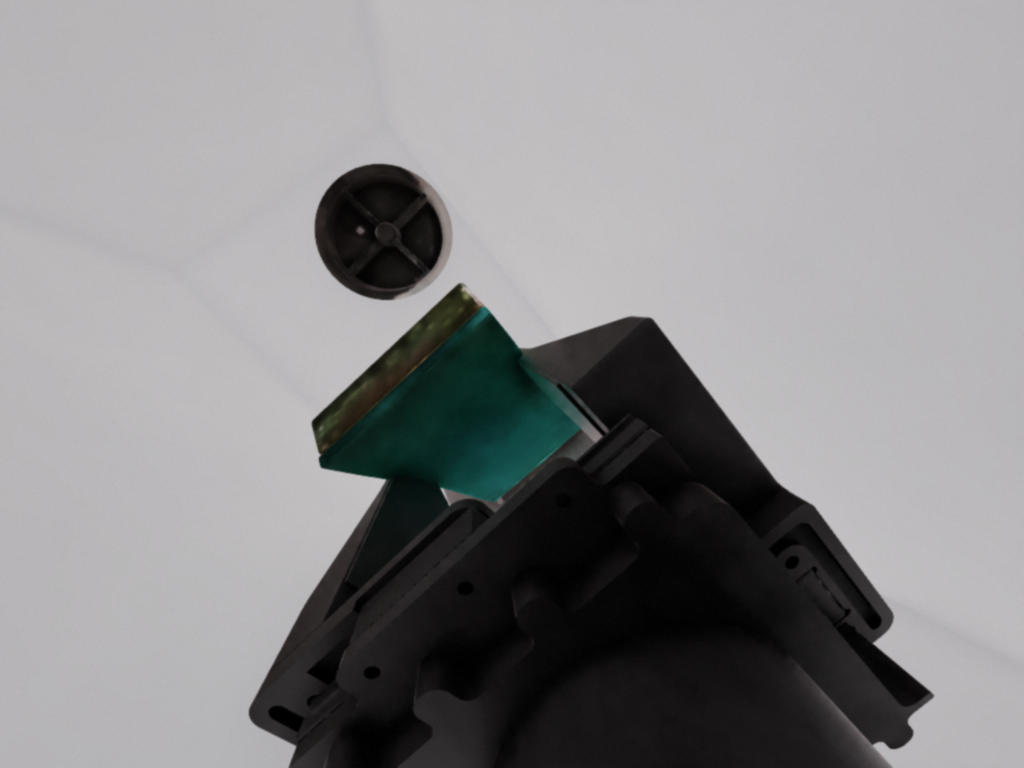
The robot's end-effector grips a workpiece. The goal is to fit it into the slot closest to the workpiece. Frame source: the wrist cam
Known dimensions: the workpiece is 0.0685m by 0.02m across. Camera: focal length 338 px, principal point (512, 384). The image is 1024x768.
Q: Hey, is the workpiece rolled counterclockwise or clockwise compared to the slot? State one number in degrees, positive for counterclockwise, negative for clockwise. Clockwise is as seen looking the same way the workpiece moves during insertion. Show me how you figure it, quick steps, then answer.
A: Across its leading end, its midline runs from (486, 488) to (576, 411)
Matched to the slot, that would run from (487, 489) to (575, 410)
So it's rolled about 1° clockwise
=> -1
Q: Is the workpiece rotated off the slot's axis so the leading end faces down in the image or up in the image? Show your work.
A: Leading end at (530, 450)
50 mm back along its center line: (488, 426)
If it were straight, that would be at (507, 447)
The difference has a component of 21.0 px up in the image
At about 2.28 px/mm, that's 21.0 / 2.28 = 9.2 mm
Its tail end leans asin(9.2 / 50) = 11° that way, so its leading end points down in the image
=> down
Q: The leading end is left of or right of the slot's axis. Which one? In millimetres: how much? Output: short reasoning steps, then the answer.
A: Leading end at (530, 450), slot at (532, 451)
Gap along the axis ≈ 3.5 mm
Pushed straight in, it lands at (532, 450)
Its miss has a component of 0.4 px left
Scale that way ≈ 1.68 px/mm
Offset = 0.4 / 1.68 = 0.2 mm
=> left, 0.2 mm
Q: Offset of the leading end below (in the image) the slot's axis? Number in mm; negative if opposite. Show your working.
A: Leading end at (530, 450), slot at (532, 451)
Gap along the axis ≈ 3.5 mm
Pushed straight in, it lands at (532, 450)
Its miss has a component of 0.2 px up in the image
Scale that way ≈ 1.75 px/mm
Offset = 0.2 / 1.75 = 0.1 mm
=> -0.1
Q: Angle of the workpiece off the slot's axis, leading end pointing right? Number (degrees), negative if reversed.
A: +10
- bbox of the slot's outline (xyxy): [478, 398, 589, 505]
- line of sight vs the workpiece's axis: 26 degrees
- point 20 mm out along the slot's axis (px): (524, 449)
